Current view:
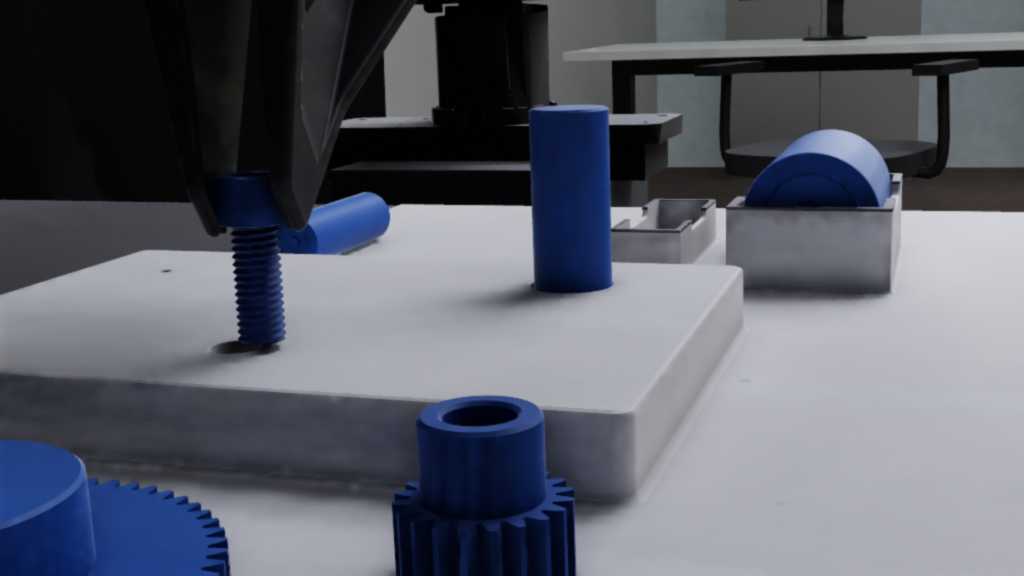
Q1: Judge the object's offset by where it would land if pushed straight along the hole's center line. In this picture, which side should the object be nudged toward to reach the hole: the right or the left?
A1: It should be nudged toward the left.
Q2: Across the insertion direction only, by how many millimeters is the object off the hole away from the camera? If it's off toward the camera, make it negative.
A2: -2.9 mm
